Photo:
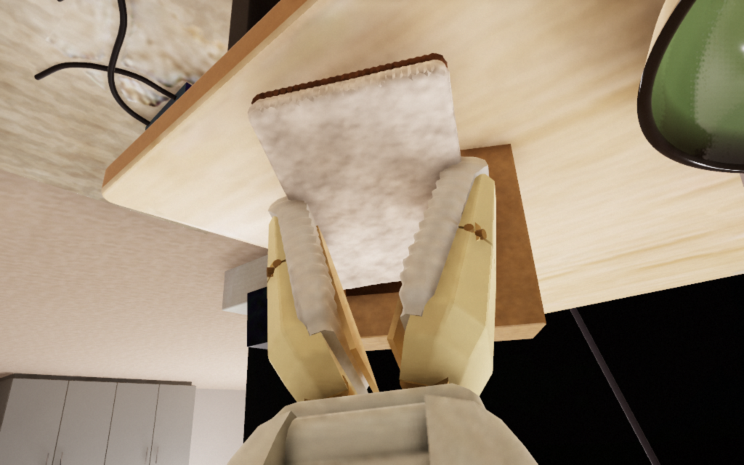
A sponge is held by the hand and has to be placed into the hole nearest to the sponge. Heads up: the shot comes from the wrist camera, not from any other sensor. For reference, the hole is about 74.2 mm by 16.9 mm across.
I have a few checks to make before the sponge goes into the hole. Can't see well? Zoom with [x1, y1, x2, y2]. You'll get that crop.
[200, 0, 580, 380]
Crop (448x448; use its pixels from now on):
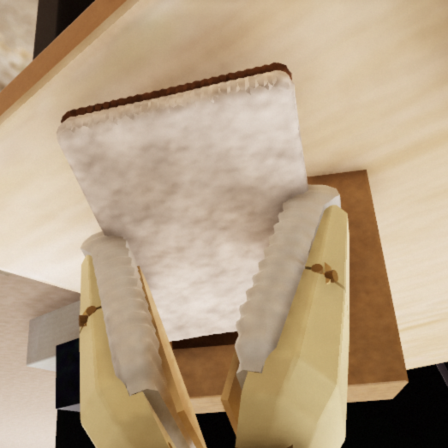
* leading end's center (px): (239, 321)
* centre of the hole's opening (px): (240, 324)
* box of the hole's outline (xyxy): [156, 298, 330, 351]
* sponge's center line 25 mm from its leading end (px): (226, 281)
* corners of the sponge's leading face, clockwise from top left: (162, 322), (318, 297), (323, 321), (161, 346)
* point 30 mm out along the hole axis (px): (233, 301)
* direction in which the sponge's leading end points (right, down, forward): [0.24, 0.68, 0.69]
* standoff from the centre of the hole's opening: 4 mm
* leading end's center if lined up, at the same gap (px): (239, 321)
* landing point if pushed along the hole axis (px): (240, 324)

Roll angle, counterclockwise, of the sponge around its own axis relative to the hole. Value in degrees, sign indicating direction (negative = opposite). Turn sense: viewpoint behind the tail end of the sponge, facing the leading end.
1

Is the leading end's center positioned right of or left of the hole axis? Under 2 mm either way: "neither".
neither

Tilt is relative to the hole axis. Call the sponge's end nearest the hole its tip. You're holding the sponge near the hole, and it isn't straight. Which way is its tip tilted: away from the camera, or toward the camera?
toward

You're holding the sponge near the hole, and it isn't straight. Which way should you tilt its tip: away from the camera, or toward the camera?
away
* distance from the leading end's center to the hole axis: 0 mm
